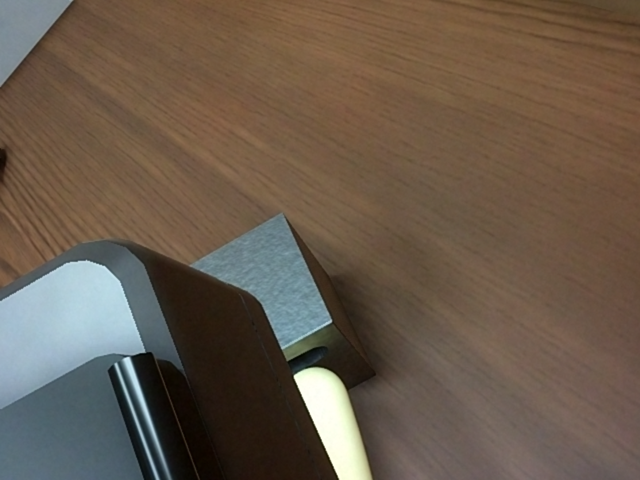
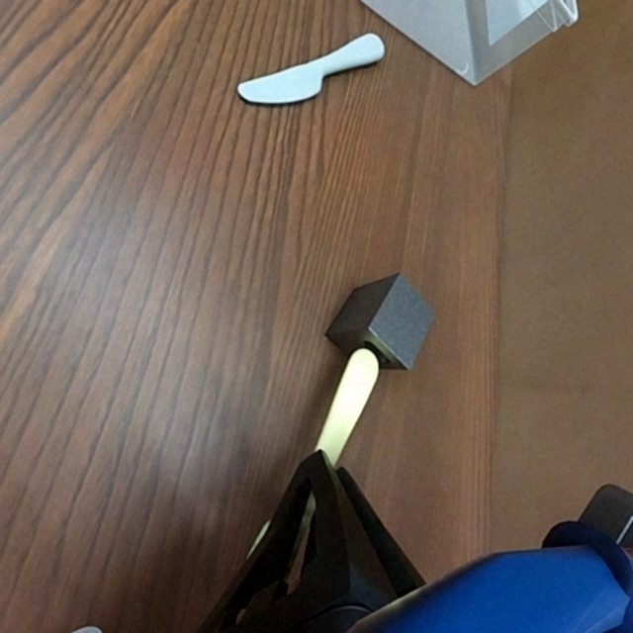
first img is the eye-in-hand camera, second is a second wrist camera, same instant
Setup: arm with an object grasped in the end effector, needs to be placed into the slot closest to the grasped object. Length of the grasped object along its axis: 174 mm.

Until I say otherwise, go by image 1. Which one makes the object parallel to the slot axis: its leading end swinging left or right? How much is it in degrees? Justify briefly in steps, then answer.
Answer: Leading end at (302, 373)
20 mm back along its center line: (320, 426)
If it were straight, that would be at (324, 429)
The difference has a component of 3.3 px left
At about 3.4 px/mm, that's 3.3 / 3.4 = 1.0 mm
Its back end leans asin(1.0 / 20) = 3° that way, so its leading end points right
Answer: left, 3 deg

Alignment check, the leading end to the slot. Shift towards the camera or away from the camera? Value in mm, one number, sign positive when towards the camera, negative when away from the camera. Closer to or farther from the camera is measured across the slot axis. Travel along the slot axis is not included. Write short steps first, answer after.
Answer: Image 1: leading end at (302, 373), slot at (294, 365)
Image 2: leading end at (369, 352), slot at (377, 352)
Let g be the gap along the axis, d the offset away from image 1's camera, and s the offset to the right in image 1
s ≈ 1.4 mm
In image 1 it looks 3.2 mm out along the axis: 0.88 g + 0.47 d = 3.2
In image 2 it looks -3.8 mm across the axis (right is positive): -0.75 d + 0.67 s = -3.8
Solving: g = 0.3 mm, d = 6.3 mm
Answer: 6.3

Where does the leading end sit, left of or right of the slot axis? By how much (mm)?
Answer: right, 1.4 mm

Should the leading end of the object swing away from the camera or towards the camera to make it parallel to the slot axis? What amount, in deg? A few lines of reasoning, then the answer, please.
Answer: If it were straight, the object would be seen about 63° from end-on
It's seen about 54° from end-on
Its back end leans 63 - 54 = 9° towards the camera, so its leading end points away from the camera
Answer: towards, 9 deg
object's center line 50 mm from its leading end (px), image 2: (340, 423)
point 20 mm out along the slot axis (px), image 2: (362, 379)
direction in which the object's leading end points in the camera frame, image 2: [0.43, -0.70, 0.57]
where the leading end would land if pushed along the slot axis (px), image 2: (370, 352)
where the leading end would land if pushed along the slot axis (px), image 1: (302, 372)

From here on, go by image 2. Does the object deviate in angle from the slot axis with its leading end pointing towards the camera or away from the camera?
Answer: away

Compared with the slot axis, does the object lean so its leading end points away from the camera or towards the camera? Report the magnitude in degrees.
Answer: away, 8 deg
